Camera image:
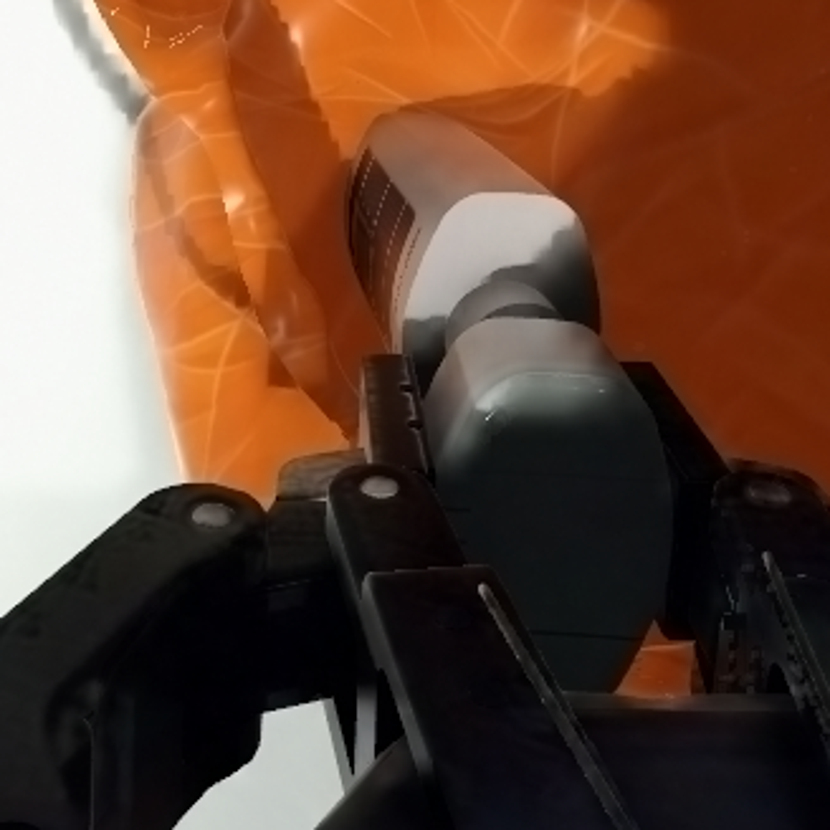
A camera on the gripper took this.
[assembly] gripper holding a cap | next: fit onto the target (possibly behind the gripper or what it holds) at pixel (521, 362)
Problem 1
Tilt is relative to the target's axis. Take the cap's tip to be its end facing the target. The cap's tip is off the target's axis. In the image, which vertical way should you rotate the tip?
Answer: Down

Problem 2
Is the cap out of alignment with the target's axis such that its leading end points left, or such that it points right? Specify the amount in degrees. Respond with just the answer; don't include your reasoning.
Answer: 4° right

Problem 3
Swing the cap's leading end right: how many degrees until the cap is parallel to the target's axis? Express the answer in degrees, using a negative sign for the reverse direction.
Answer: -4

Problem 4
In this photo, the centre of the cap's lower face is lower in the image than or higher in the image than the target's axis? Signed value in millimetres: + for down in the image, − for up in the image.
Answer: 12

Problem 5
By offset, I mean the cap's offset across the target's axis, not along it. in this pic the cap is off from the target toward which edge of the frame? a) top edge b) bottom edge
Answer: b
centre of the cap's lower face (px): (518, 473)
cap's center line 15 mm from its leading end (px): (539, 530)
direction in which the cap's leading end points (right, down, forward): [-0.03, -0.20, 0.98]
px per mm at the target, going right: 6.8
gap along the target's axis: 9 mm
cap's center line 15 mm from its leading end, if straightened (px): (548, 527)
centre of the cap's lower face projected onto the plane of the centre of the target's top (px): (502, 445)
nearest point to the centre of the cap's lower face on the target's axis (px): (538, 386)
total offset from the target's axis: 13 mm
